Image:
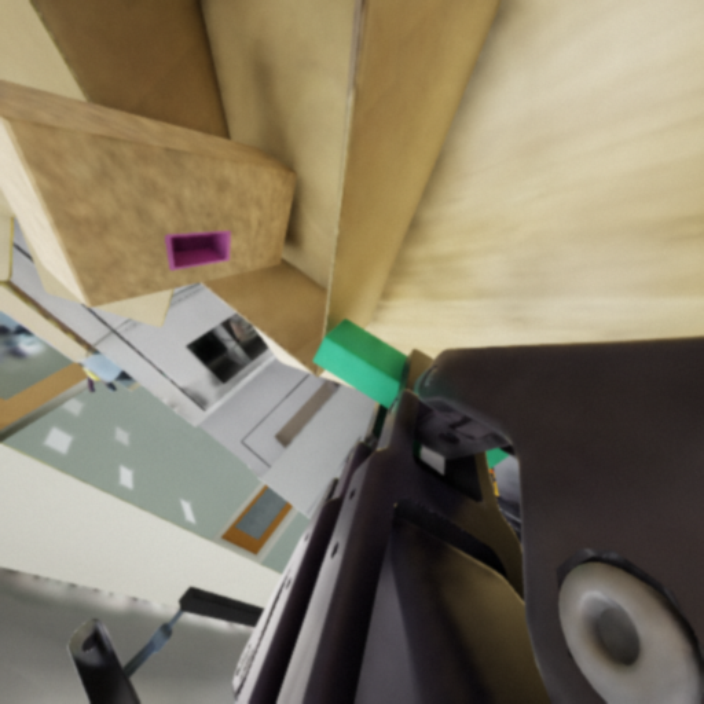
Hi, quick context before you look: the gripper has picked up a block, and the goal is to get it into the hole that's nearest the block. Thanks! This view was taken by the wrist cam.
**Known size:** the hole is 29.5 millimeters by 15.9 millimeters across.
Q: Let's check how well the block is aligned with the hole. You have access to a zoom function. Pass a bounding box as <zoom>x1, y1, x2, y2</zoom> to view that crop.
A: <zoom>110, 170, 460, 520</zoom>
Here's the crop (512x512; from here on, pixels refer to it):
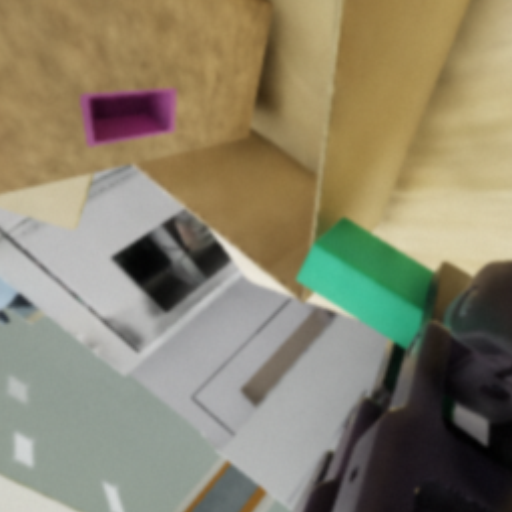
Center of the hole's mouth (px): (134, 115)
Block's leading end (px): (320, 245)
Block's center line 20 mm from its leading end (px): (372, 277)
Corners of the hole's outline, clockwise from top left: (88, 97), (170, 91), (169, 129), (94, 142)
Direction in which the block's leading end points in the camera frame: [-0.85, -0.53, 0.03]
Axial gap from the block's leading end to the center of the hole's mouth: 86.1 mm
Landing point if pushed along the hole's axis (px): (141, 107)

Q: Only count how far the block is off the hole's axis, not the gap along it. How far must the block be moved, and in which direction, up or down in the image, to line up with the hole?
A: 4.2 mm down

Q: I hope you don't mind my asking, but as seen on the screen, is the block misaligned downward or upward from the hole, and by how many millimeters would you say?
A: Upward, 4.2 mm

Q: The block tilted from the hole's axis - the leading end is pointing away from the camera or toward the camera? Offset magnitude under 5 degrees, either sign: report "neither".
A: Toward

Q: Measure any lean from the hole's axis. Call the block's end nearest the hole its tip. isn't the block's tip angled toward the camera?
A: yes

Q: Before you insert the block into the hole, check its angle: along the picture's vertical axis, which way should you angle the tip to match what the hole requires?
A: Up

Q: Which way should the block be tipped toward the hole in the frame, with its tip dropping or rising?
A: rising

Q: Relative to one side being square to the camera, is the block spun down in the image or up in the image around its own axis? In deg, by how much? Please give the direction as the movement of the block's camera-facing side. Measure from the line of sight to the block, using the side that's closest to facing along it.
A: Down, 29.1 degrees

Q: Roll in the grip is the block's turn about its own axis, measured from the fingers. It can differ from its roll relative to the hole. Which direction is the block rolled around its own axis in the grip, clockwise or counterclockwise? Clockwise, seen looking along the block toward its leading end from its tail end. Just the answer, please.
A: Clockwise

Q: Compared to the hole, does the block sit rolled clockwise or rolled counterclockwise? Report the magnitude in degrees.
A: Clockwise, 11.3 degrees

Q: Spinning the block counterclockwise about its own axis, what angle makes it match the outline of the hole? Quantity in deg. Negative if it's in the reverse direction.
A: 11.3
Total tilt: 9.1 degrees
